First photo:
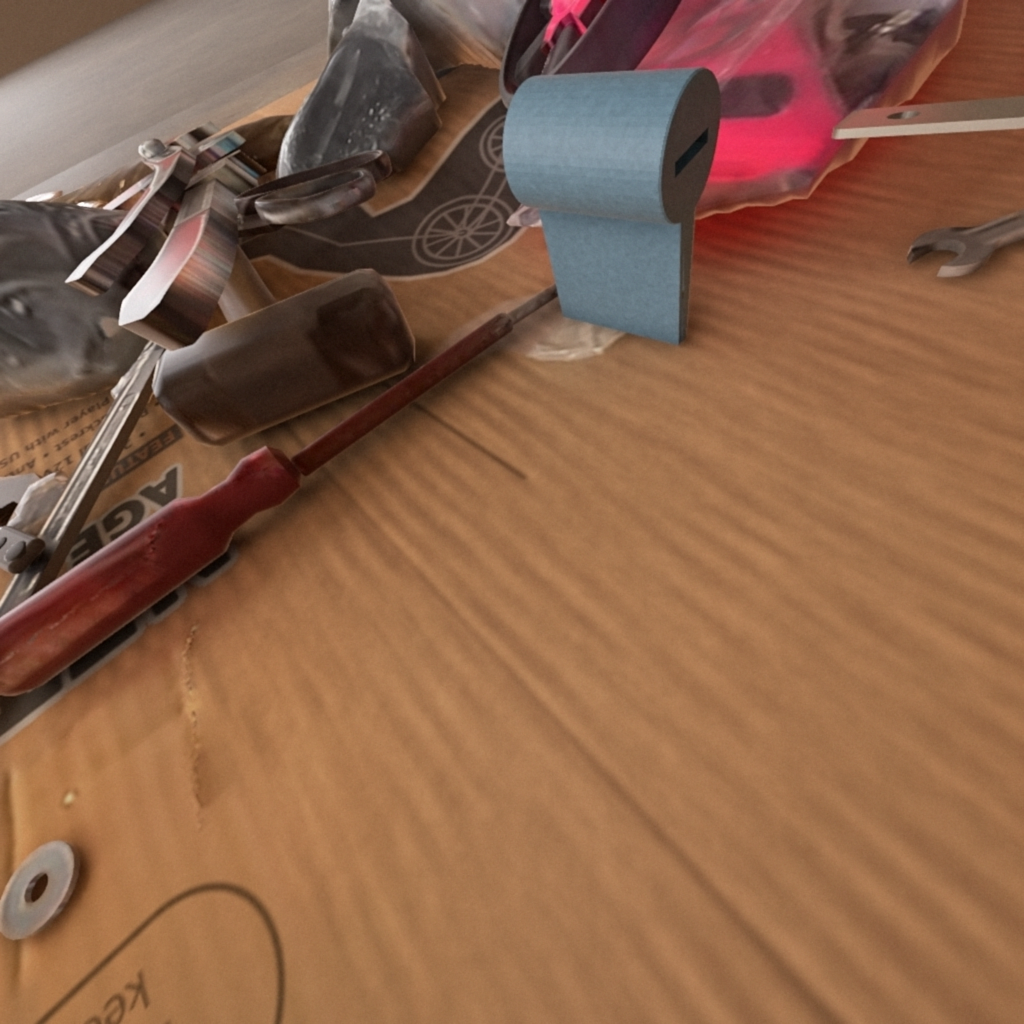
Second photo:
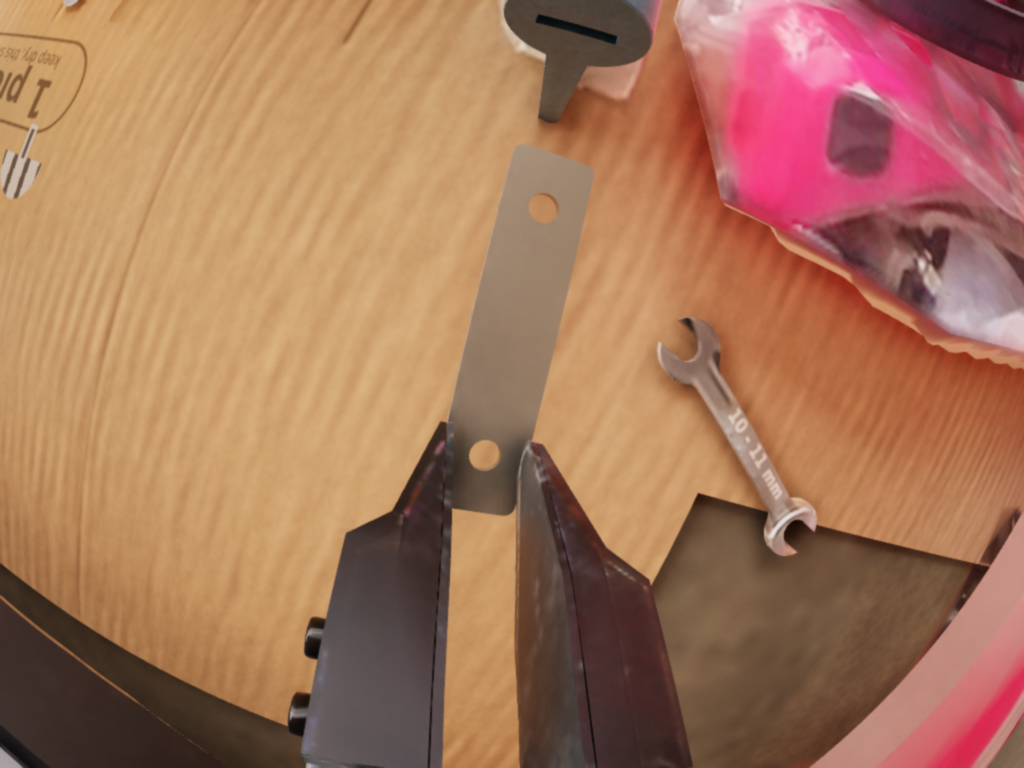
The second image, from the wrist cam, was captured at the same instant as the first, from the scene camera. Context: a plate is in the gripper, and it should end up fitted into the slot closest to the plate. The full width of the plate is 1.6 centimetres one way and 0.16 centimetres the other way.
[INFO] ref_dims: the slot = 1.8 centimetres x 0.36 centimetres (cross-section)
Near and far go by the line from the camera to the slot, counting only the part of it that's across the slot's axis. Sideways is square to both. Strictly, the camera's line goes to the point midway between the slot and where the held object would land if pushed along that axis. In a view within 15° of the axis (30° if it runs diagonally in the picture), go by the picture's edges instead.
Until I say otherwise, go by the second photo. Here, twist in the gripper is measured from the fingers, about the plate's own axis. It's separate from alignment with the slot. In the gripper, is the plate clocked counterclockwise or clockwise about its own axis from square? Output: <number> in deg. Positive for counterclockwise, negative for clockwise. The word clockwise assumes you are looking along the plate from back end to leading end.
-4
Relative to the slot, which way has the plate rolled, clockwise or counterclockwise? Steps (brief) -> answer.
Across its leading end, its midline runs from (515, 142) to (594, 169)
Matched to the slot, that would run from (514, 145) to (596, 167)
So it's rolled about 11° clockwise
Answer: clockwise
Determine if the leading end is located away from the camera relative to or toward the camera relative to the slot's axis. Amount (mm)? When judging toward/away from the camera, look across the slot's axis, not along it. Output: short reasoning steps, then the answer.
The second photo: leading end at (555, 155), slot at (576, 28)
The first photo: leading end at (841, 124), slot at (691, 152)
Let g be the gap along the axis, d the offset away from the second photo's camera, and s the offset to the right in the second photo
s ≈ 2.6 mm
In the second photo it looks 24.5 mm out along the axis: 0.83 g + 0.55 d - 0.01 s = 24.5
In the first photo it looks -5.8 mm across the axis (down is positive): 0.89 d - 0.46 s = -5.8
Solving: g = 33.0 mm, d = -5.2 mm
Answer: 5.2 mm toward
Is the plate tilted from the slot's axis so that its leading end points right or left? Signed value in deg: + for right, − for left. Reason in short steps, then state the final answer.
Leading end at (555, 155)
50 mm back along its center line: (493, 417)
If it were straight, that would be at (488, 413)
The difference has a component of 5.2 px right
At about 5.46 px/mm, that's 5.2 / 5.46 = 1.0 mm
Its back end leans asin(1.0 / 50) = 1° that way, so its leading end points left
Answer: -1
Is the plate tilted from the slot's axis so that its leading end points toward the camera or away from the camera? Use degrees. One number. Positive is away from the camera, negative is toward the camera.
4
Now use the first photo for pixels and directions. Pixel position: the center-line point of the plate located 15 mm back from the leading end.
(925, 118)
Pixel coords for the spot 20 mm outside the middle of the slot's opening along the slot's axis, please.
(771, 155)
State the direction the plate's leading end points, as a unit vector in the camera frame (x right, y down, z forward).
[-0.76, -0.35, 0.55]
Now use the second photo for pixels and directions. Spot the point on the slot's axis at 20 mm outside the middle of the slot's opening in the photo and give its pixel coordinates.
(555, 104)
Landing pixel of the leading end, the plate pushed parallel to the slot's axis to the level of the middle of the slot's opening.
(592, 19)
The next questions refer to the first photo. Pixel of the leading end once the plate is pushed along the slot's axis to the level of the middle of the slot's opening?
(697, 123)
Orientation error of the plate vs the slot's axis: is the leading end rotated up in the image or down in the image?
down
